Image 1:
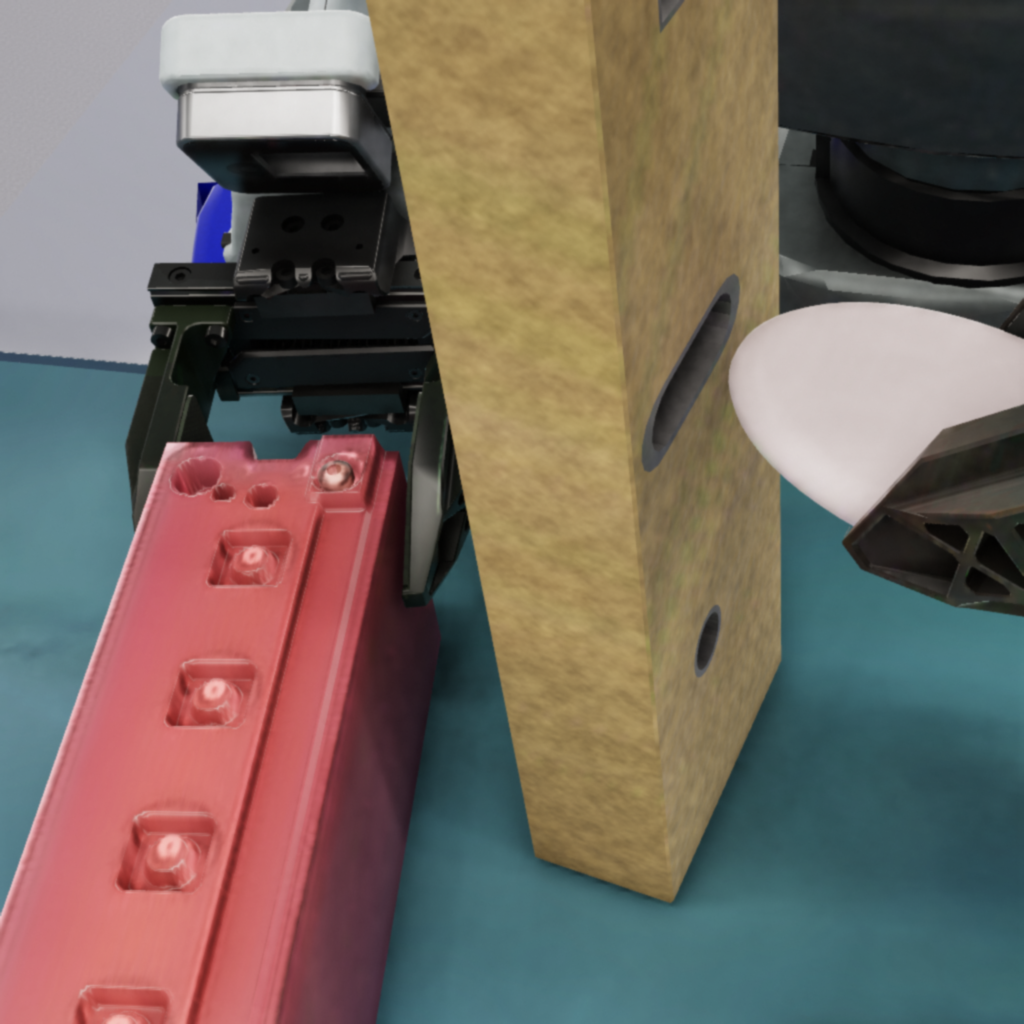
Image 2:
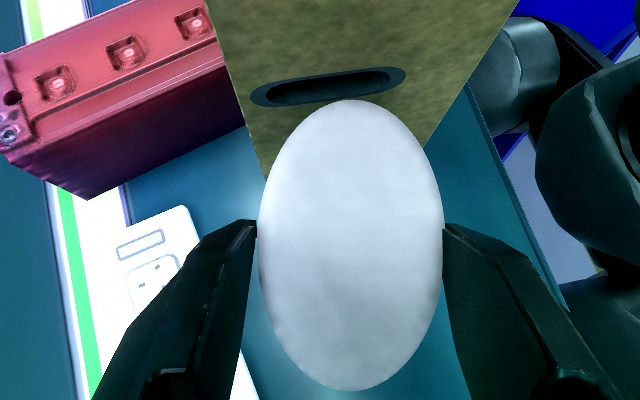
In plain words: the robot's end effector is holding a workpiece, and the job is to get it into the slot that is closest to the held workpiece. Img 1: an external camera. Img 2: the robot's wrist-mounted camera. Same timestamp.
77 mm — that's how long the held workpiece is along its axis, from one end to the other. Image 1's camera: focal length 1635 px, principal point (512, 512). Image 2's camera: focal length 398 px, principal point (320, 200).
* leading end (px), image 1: (742, 342)
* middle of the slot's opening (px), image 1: (693, 370)
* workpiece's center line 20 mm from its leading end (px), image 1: (848, 388)
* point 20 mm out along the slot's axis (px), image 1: (806, 393)
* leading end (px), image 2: (353, 100)
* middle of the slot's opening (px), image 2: (328, 88)
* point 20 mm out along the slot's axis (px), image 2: (340, 150)
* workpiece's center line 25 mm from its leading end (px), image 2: (352, 186)
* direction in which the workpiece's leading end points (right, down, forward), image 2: [0.03, -0.98, 0.18]
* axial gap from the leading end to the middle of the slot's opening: 7 mm
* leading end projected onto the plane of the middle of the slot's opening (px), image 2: (349, 79)
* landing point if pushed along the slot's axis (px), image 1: (705, 334)
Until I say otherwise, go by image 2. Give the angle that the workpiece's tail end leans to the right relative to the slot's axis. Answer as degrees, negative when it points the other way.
-11.7
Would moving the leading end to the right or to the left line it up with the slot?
left
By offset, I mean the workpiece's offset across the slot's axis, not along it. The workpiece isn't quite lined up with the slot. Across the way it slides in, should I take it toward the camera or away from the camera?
away
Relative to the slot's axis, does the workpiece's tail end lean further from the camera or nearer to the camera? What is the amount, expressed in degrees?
further, 4.3°
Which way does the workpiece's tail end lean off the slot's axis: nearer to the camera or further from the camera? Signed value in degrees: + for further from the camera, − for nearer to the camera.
+4.3
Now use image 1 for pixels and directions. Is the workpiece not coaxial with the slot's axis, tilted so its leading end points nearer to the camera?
no
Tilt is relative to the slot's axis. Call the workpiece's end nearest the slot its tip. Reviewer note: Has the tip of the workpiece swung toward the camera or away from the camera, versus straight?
The tip has swung 4.0° away from the camera.
